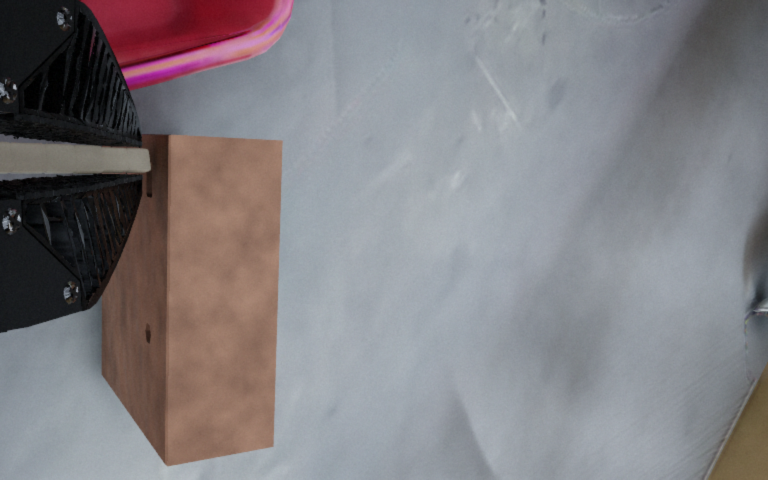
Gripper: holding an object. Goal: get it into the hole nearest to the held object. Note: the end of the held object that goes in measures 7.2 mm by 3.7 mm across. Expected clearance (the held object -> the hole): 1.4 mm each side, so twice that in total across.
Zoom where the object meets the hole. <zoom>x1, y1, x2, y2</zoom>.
<zoom>20, 100, 190, 270</zoom>
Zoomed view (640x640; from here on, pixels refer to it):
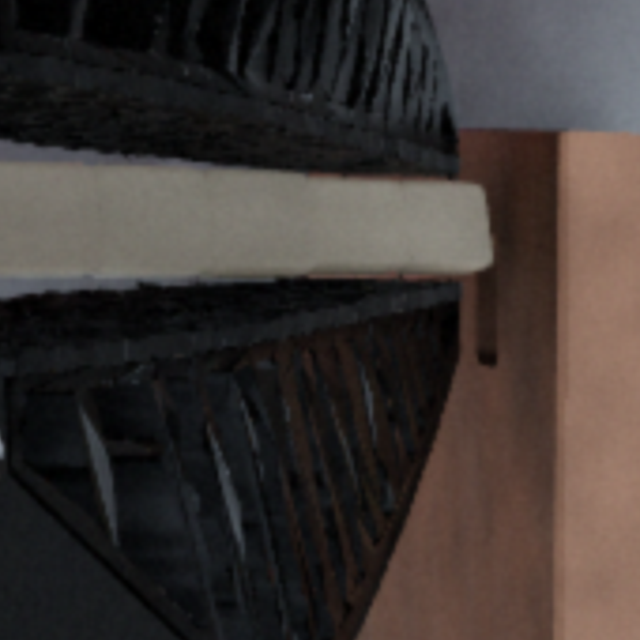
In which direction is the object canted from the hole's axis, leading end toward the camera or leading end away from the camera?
away
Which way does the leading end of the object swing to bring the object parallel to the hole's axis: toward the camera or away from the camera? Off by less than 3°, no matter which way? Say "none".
toward
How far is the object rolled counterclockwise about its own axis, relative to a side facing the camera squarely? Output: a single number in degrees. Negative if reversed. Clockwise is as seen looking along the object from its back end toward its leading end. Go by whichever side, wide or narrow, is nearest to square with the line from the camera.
12
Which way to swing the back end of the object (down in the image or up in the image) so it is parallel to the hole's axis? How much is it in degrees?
up, 1°
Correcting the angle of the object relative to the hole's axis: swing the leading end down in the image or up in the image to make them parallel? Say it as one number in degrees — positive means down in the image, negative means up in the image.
1
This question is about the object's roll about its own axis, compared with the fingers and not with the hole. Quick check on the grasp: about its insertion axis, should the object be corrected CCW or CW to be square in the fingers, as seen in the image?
CW
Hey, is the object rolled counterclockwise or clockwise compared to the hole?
counterclockwise
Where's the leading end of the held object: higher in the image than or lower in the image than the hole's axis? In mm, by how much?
higher, 5.3 mm
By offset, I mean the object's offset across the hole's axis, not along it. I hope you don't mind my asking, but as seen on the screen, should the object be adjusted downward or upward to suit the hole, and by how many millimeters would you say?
Downward, 5.3 mm
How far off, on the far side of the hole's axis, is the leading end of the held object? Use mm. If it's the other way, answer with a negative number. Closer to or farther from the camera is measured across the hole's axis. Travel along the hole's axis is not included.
-2.8
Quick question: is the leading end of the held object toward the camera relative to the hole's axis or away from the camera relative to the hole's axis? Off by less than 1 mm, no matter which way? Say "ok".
toward
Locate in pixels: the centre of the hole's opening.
(487, 299)
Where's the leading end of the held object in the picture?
(479, 229)
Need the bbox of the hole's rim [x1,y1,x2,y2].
[475, 232, 498, 367]
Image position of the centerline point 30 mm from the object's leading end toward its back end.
(76, 220)
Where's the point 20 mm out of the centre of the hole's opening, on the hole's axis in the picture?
(204, 294)
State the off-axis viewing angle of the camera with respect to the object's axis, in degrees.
58°
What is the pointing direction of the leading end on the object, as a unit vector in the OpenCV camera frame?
[0.65, -0.06, 0.76]
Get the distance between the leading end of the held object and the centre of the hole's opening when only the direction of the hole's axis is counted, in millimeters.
1.3 mm
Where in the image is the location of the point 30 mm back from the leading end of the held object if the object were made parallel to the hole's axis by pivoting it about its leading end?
(35, 214)
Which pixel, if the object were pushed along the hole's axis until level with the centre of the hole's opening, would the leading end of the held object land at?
(496, 229)
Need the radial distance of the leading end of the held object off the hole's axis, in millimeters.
6.0 mm
